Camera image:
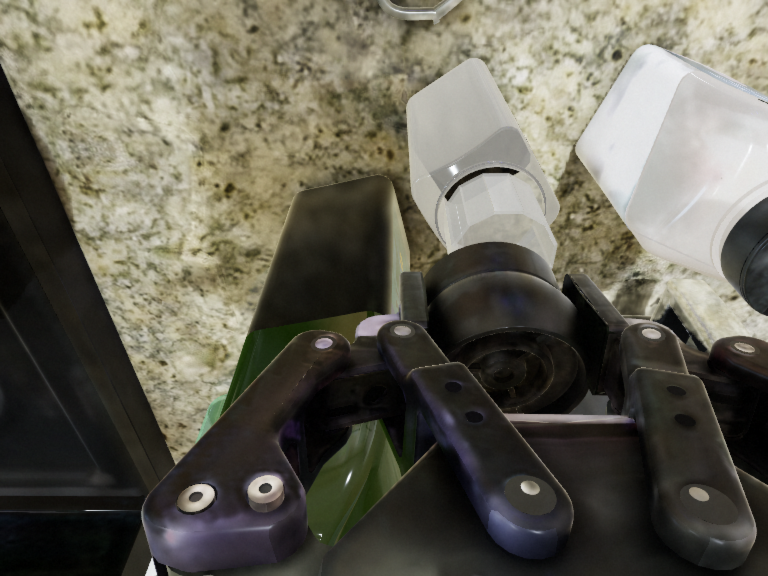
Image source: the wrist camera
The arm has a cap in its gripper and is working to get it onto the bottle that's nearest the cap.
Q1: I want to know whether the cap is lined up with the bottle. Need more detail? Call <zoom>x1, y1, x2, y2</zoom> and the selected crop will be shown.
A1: <zoom>360, 90, 670, 400</zoom>
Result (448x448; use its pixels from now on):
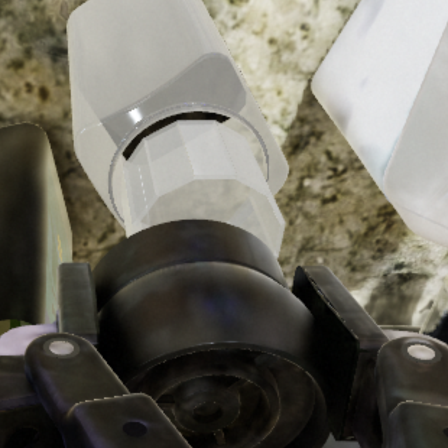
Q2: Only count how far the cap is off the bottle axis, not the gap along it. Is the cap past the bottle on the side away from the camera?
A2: No
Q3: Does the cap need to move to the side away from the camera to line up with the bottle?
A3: Yes
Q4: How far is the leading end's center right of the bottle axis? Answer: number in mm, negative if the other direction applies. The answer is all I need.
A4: -9.6
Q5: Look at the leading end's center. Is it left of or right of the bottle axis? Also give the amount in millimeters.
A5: 9.6 mm left
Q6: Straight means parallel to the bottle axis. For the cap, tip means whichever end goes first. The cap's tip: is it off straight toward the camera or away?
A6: Toward, by 2°.
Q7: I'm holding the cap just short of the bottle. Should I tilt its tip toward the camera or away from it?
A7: Away from the camera.
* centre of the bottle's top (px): [206, 241]
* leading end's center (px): [181, 301]
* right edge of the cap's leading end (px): [282, 276]
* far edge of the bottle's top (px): [220, 298]
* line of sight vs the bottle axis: 35 degrees
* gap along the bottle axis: 28.6 mm
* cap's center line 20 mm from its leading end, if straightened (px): [194, 359]
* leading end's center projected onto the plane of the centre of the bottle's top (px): [166, 234]
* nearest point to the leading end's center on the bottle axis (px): [226, 308]
